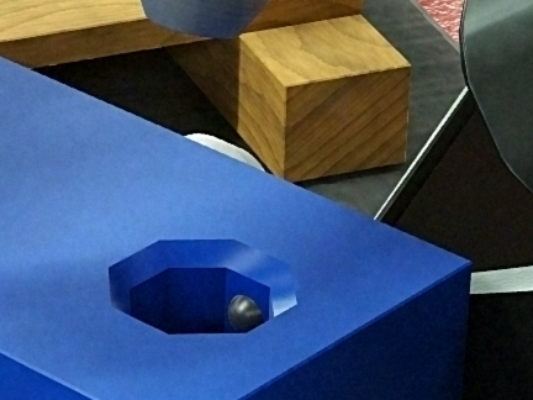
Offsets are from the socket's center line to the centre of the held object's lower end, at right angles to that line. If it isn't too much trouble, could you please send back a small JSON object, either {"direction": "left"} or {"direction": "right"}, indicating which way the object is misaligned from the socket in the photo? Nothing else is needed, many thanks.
{"direction": "left"}
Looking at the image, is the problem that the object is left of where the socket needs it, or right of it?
It's left of it.
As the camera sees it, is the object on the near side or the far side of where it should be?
the far side
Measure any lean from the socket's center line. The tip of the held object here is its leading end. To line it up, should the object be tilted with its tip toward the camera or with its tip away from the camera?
Tilt it 14° with its tip away from the camera.
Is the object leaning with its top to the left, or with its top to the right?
Top to the right
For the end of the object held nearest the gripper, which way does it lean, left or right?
right
